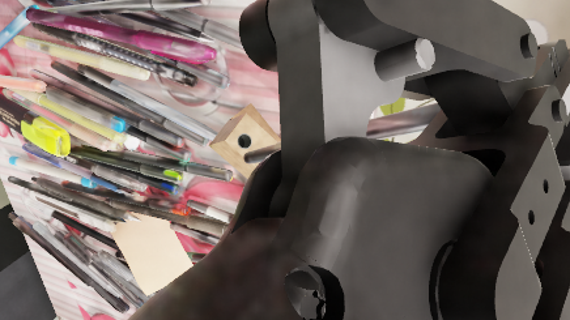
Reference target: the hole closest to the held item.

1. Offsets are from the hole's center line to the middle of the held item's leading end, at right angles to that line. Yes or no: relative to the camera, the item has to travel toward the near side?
No

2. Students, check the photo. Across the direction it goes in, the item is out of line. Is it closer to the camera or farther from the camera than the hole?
Closer

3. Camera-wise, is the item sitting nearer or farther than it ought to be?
nearer

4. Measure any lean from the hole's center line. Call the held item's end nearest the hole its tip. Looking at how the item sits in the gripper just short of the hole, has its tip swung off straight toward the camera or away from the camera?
Its tip has swung 21° toward the camera.

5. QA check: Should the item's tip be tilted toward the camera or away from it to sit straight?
The tip should be tilted 21° away from the camera.

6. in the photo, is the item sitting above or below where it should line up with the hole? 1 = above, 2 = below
2

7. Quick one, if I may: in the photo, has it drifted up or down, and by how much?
Down, 9.7 mm

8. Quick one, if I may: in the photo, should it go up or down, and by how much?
Up, 9.7 mm
